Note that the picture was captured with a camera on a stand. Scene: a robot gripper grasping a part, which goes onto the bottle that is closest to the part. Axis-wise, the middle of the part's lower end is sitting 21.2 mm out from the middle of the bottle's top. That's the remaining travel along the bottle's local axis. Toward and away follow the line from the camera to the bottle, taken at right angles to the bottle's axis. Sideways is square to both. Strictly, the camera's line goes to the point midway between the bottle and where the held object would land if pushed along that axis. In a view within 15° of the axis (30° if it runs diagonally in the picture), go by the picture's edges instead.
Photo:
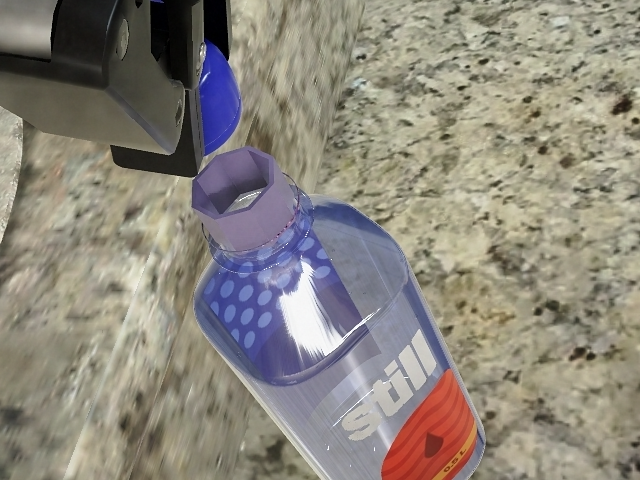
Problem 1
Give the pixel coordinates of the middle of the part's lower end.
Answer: [186, 118]
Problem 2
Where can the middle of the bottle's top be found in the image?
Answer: [232, 181]
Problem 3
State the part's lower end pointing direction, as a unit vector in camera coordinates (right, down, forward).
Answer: [0.18, 0.50, 0.84]
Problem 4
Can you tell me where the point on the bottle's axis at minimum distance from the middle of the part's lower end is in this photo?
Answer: [200, 130]
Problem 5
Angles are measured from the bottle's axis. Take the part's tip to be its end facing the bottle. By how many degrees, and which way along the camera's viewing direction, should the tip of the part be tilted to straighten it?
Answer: 11° toward the camera
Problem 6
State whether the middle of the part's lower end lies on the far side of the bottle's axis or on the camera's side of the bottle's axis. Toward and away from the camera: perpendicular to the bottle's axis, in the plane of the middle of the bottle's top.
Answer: Far side
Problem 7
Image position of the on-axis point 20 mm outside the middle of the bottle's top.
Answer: [202, 133]
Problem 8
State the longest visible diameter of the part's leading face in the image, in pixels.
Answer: 116
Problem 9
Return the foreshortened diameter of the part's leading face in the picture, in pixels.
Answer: 87
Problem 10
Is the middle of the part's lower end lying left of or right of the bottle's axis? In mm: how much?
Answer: 1.3 mm left
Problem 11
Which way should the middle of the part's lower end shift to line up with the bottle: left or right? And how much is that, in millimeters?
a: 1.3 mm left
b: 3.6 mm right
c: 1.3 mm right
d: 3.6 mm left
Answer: c
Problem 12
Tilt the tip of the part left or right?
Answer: Right
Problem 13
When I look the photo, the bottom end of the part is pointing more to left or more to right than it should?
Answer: left
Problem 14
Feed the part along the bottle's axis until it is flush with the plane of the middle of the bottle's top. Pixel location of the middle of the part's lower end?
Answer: [219, 169]
